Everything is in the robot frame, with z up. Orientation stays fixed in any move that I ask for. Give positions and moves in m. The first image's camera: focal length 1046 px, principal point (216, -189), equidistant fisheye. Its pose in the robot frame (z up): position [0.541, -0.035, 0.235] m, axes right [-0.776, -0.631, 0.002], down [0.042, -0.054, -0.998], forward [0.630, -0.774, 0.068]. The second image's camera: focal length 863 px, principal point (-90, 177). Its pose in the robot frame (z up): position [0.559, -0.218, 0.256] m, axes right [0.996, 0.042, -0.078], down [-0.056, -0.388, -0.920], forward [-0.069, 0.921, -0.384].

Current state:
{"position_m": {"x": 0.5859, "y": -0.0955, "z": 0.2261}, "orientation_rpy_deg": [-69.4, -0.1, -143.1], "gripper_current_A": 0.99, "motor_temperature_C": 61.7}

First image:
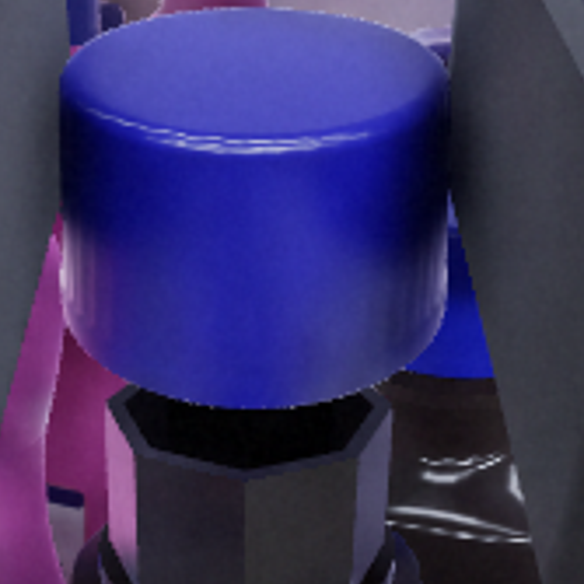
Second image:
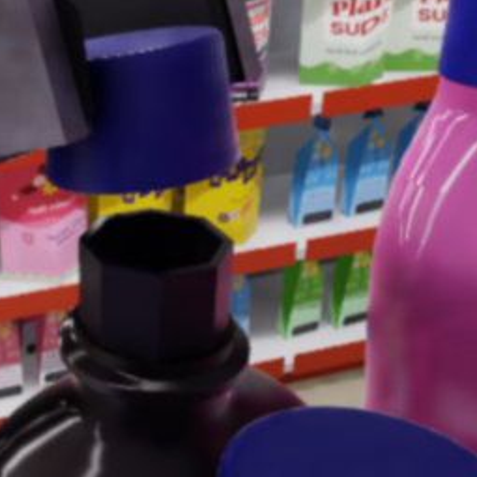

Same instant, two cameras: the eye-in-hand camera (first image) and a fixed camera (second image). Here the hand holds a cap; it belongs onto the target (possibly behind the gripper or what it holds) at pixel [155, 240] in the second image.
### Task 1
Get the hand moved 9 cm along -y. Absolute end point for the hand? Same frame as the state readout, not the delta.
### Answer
{"x": 0.5859, "y": -0.1855, "z": 0.2261}
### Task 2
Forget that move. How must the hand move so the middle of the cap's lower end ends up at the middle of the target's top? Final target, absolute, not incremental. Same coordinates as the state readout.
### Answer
{"x": 0.5879, "y": -0.0977, "z": 0.2146}
